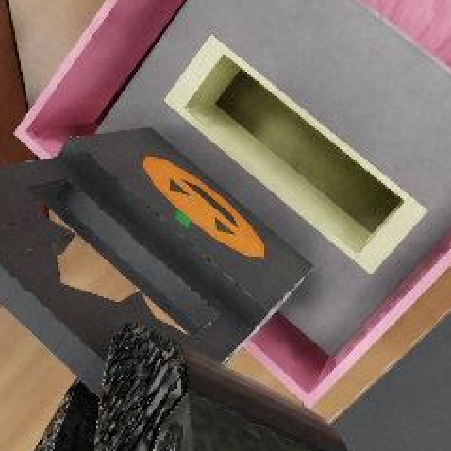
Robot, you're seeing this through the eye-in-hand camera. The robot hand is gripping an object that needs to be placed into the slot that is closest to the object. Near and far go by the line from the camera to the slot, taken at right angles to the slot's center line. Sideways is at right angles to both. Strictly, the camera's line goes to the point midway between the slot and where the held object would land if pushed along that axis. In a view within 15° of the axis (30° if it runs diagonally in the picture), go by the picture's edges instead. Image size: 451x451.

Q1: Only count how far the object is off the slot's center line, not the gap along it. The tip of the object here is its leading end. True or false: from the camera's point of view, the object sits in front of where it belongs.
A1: False

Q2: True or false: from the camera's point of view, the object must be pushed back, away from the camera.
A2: False

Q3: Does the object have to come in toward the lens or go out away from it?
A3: in

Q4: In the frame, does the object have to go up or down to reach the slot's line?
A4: It has to go up in the frame.
